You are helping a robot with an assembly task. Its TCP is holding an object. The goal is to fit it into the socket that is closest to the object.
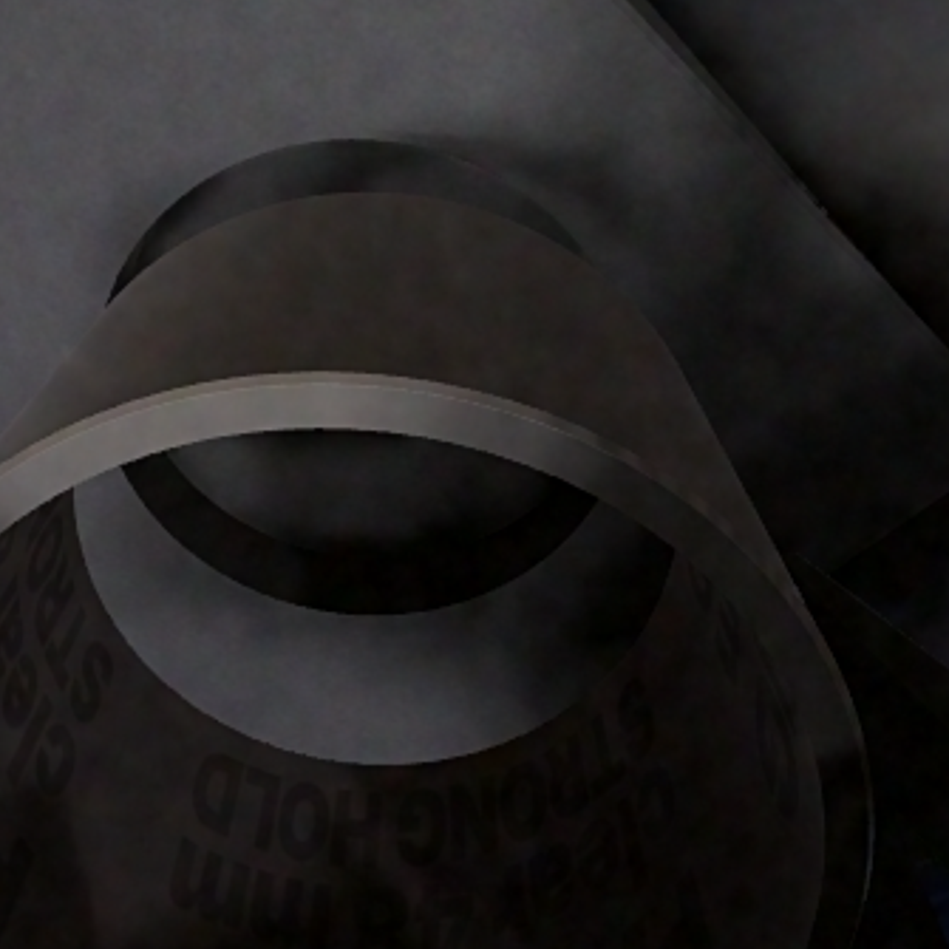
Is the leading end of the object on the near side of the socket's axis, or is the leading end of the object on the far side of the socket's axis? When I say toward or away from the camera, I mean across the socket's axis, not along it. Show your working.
Leading end at x=374, y=512, socket at x=360, y=395
Gap along the axis ≈ 33.9 mm
Pushed straight in, it lands at x=390, y=377
Its miss has a component of 22.6 px to the near side
Scale that way ≈ 5.58 px/mm
Offset = 22.6 / 5.58 = 4.1 mm
Final answer: near side
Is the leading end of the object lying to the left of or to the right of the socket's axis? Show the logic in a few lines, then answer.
Leading end at x=374, y=512, socket at x=360, y=395
Gap along the axis ≈ 33.9 mm
Pushed straight in, it lands at x=390, y=377
Its miss has a component of 27.4 px right
Scale that way ≈ 6.29 px/mm
Offset = 27.4 / 6.29 = 4.4 mm
Final answer: right
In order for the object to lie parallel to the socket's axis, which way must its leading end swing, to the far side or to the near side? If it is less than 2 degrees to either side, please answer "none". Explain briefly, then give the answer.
Leading end at x=374, y=512
30 mm back along its center line: x=355, y=692
If it were straight, that would be at x=350, y=706
The difference has a component of 15.0 px to the near side
At about 8.16 px/mm, that's 15.0 / 8.16 = 1.8 mm
Its rear end leans asin(1.8 / 30) = 3° that way, so its leading end points to the far side
Final answer: near side
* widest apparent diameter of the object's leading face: 670 px
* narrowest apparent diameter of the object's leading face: 594 px
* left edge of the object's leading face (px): x=42, y=464
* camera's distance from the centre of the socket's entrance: 16.6 cm
